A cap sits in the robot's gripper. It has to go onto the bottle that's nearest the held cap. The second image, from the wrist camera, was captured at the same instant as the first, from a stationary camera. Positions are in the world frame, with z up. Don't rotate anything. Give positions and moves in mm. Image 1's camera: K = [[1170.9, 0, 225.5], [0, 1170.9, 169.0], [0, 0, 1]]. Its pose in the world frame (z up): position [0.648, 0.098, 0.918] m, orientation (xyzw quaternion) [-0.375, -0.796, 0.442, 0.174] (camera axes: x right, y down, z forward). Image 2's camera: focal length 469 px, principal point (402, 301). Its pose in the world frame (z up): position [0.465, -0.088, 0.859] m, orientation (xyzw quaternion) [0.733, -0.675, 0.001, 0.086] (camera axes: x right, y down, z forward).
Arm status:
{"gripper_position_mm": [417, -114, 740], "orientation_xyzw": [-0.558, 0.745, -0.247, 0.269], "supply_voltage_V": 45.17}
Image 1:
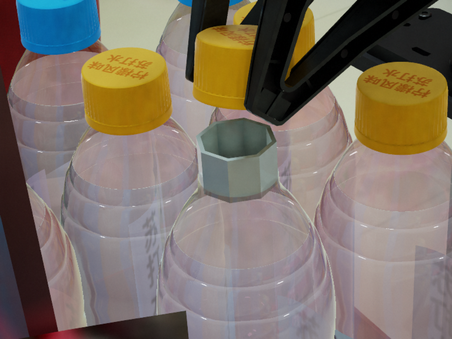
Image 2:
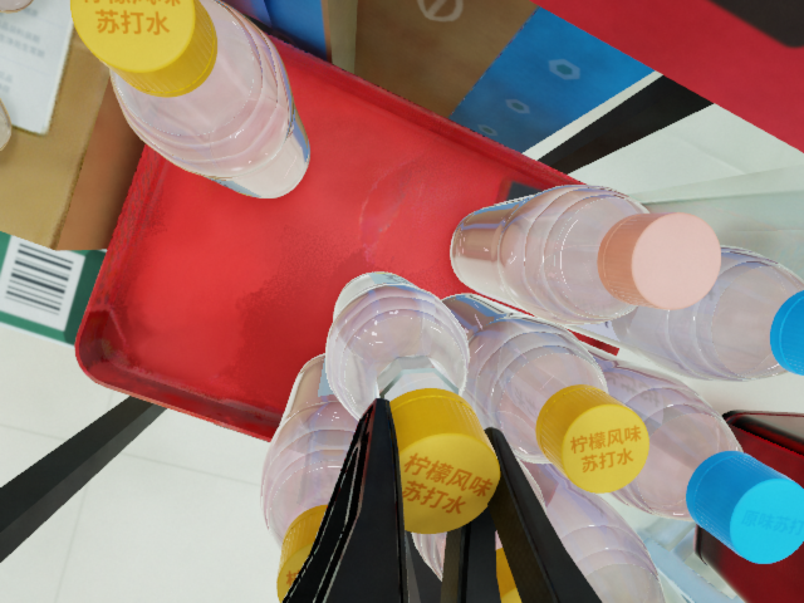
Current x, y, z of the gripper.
[417, -114, 740]

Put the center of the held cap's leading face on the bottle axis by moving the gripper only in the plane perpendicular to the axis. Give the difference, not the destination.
[3, -1, 0]
